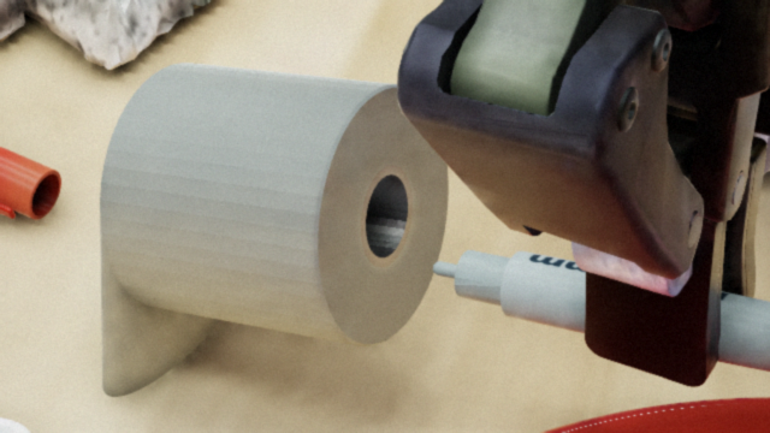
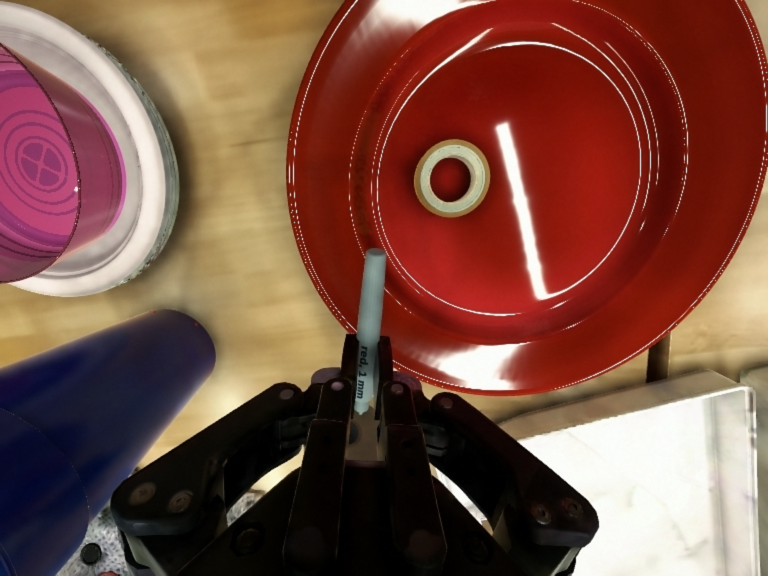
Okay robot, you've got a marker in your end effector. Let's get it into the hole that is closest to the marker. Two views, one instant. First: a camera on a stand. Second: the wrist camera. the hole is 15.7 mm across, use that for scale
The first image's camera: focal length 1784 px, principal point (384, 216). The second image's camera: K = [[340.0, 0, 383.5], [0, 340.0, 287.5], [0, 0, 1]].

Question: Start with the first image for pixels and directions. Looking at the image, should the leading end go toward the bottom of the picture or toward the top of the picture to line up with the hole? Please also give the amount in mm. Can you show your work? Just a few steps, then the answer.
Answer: Leading end at (433, 267), hole at (387, 216)
Gap along the axis ≈ 13.2 mm
Pushed straight in, it lands at (371, 257)
Its miss has a component of 42.7 px toward the bottom of the picture
Scale that way ≈ 5.36 px/mm
Offset = 42.7 / 5.36 = 8.0 mm
Final answer: up, 8.0 mm
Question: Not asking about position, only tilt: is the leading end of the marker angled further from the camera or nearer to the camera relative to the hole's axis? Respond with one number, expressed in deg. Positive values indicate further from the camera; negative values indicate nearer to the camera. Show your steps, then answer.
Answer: If it were straight, the marker would be seen about 63° from end-on
It's seen about 63° from end-on
Its tail end leans 63 - 63 = 0°
Final answer: 0
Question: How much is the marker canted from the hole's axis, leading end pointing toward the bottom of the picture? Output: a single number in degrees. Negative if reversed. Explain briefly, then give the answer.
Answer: Leading end at (433, 267)
50 mm back along its center line: (692, 320)
If it were straight, that would be at (694, 308)
The difference has a component of 12.2 px toward the bottom of the picture
At about 5.93 px/mm, that's 12.2 / 5.93 = 2.1 mm
Its tail end leans asin(2.1 / 50) = 2° that way, so its leading end points toward the top of the picture
Final answer: -2
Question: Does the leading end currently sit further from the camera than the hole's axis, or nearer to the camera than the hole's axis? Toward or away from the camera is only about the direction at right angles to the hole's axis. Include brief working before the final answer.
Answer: The first image: leading end at (433, 267), hole at (387, 216)
The second image: leading end at (360, 414), hole at (345, 432)
Let g be the gap along the axis, d the offset away from the first image's camera, and s the offset downward in the first image
s ≈ 8.0 mm
In the first image it looks 9.7 mm out along the axis: 0.87 g + 0.49 d - 0.01 s = 9.7
In the second image it looks 8.2 mm across the axis (right is positive): -0.72 d + 0.69 s = 8.2
Solving: g = 13.3 mm, d = -3.7 mm
Final answer: nearer
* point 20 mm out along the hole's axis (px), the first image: (482, 230)
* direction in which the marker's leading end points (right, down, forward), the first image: [-0.86, -0.17, 0.48]
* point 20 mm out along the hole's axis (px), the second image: (346, 411)
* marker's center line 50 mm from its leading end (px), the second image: (366, 348)
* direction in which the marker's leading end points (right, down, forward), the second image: [-0.10, 0.85, 0.51]
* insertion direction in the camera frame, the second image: [-0.08, 0.84, 0.54]
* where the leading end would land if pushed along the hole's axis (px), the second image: (359, 427)
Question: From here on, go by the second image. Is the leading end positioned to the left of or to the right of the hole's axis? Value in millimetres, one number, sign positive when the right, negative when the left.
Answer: 8.1
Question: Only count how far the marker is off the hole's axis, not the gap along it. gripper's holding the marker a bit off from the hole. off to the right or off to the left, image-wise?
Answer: to the right
